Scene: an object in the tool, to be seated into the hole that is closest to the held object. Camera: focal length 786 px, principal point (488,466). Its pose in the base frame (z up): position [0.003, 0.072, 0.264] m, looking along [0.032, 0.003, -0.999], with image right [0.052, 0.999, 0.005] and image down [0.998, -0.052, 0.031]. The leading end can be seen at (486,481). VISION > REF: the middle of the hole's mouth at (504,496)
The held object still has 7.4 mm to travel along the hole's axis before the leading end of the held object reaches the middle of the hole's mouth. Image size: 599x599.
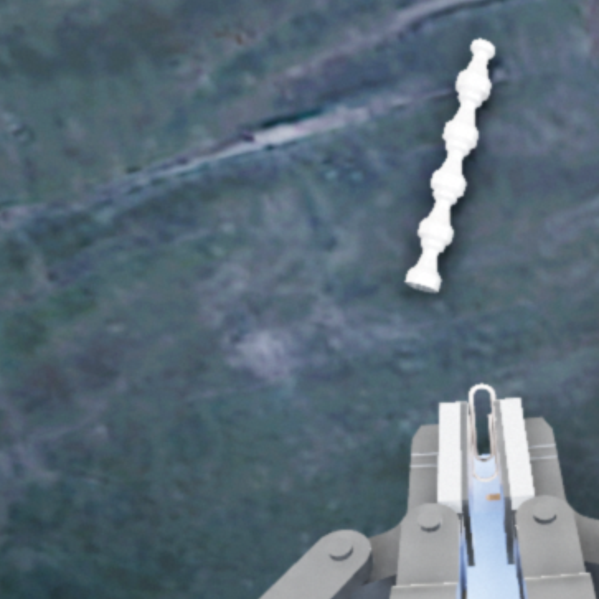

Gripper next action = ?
Shift the object 4.8 mm right and 3.8 mm away from the camera. Then push it straight in.

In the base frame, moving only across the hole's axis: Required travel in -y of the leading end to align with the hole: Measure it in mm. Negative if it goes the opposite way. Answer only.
-4.9

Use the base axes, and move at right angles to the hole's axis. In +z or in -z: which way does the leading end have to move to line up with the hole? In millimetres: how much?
-z, 3.3 mm

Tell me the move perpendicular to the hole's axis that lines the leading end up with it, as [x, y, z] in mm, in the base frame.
[-1.8, 4.9, -3.3]

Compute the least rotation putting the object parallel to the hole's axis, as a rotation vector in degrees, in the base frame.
[-1, 1, -1]

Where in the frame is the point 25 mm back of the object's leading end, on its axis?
(479,396)

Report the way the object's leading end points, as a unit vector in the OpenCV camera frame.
[0.06, 0.87, 0.50]

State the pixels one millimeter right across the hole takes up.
3.6

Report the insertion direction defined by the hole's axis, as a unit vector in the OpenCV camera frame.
[0.04, 0.86, 0.51]

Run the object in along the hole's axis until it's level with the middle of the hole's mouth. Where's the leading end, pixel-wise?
(487,505)

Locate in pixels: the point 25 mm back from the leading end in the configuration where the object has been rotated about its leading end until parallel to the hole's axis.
(481,397)
